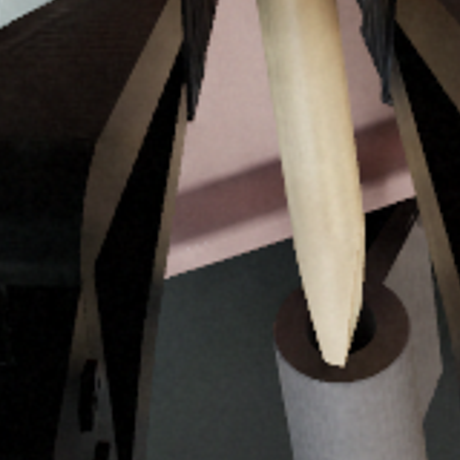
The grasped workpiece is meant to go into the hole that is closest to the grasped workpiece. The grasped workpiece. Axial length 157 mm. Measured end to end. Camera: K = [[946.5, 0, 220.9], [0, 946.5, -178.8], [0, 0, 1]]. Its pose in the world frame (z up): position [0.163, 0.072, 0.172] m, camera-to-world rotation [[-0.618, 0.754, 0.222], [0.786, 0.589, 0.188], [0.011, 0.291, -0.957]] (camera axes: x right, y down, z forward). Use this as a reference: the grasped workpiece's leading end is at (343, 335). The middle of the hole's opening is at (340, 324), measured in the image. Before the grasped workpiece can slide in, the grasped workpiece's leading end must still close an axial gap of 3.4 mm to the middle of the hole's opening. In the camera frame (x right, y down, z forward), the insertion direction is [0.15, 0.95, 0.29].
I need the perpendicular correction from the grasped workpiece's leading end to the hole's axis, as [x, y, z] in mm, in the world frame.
[0.1, -0.1, -5.7]
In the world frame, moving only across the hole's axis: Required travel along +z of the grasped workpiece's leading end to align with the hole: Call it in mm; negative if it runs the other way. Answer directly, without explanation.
-6
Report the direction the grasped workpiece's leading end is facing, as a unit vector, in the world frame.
[0.68, 0.73, -0.06]
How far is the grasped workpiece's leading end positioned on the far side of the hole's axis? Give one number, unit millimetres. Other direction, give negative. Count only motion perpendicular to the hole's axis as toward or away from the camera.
-6
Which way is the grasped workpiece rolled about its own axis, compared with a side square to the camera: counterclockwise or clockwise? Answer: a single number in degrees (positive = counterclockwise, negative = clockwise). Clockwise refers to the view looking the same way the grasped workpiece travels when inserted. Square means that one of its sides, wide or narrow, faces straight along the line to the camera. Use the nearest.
-21
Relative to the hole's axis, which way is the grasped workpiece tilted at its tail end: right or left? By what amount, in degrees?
0°
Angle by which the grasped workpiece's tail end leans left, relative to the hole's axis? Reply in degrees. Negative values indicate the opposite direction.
0
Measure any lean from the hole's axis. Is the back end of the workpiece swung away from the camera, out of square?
No
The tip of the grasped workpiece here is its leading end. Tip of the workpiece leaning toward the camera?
No
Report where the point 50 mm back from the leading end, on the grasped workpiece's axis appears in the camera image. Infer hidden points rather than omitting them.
(310, 102)
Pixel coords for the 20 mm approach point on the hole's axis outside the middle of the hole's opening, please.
(327, 236)
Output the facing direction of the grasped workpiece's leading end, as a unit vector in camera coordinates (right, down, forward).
[0.15, 0.93, 0.34]
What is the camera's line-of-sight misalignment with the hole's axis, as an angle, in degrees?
45°
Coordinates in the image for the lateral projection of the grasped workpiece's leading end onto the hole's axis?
(338, 310)
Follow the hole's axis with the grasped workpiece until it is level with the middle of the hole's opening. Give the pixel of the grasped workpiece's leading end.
(345, 350)
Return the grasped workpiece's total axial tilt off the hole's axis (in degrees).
3°
